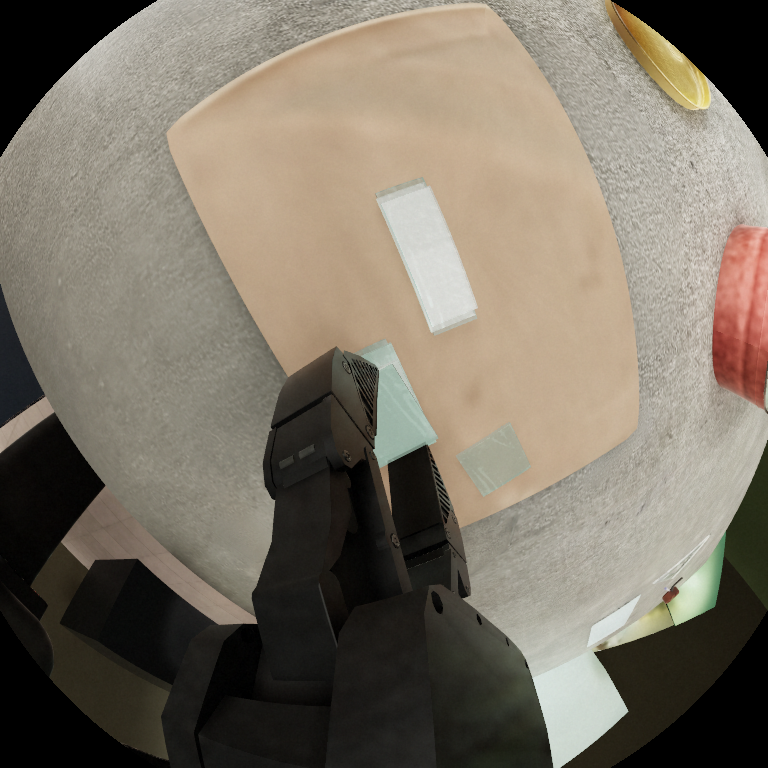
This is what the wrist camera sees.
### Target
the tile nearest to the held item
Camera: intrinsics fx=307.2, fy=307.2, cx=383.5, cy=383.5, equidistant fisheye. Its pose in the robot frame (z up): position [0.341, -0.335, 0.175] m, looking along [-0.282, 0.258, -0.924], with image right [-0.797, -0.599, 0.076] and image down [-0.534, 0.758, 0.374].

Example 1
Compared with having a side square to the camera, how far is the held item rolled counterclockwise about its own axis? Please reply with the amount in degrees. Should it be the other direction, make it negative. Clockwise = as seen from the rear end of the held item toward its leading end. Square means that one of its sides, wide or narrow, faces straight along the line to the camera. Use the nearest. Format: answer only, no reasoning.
30

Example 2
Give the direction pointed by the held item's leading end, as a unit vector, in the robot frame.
[-0.04, -0.04, -1.00]

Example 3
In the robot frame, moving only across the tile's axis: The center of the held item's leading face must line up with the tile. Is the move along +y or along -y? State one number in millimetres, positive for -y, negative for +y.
-0.1

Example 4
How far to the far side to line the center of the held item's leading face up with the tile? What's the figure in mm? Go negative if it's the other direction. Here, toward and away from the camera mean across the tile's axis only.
-0.3

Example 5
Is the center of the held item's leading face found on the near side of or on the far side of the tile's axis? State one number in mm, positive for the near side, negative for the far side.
-0.3

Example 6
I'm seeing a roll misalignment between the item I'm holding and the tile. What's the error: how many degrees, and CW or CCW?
7° CCW

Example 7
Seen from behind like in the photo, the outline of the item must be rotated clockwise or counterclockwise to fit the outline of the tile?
clockwise

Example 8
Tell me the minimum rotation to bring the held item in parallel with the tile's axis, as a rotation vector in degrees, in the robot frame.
[2, -3, 0]

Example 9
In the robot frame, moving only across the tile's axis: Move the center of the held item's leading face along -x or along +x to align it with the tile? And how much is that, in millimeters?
+x, 0.5 mm

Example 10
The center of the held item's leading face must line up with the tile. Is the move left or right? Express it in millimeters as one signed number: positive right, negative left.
-0.5
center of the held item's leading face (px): (382, 420)
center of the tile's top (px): (381, 416)
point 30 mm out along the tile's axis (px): (385, 444)
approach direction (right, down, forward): [-0.08, -0.37, 0.92]
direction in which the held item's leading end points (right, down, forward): [-0.02, -0.38, 0.93]
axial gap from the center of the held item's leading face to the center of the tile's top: 4.4 mm
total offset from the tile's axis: 0.5 mm
